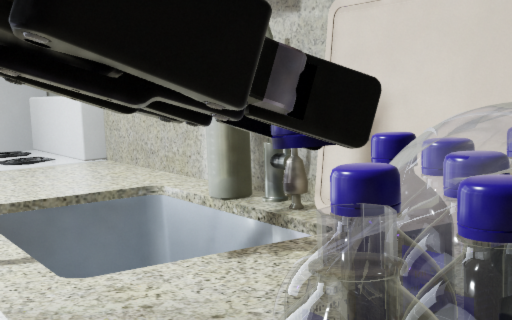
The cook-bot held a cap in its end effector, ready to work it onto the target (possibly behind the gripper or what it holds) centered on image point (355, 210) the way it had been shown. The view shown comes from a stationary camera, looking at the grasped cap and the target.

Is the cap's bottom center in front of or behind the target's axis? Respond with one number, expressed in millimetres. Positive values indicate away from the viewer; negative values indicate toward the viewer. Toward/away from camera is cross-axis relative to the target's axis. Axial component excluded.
0.6

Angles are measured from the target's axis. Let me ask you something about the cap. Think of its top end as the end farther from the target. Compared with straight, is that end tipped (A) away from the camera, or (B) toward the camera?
A

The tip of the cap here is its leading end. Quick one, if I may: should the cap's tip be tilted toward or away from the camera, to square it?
Away
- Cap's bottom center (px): (320, 144)
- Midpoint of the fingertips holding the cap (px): (347, 119)
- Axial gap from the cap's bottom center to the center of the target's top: 21.4 mm
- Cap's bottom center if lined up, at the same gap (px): (353, 143)
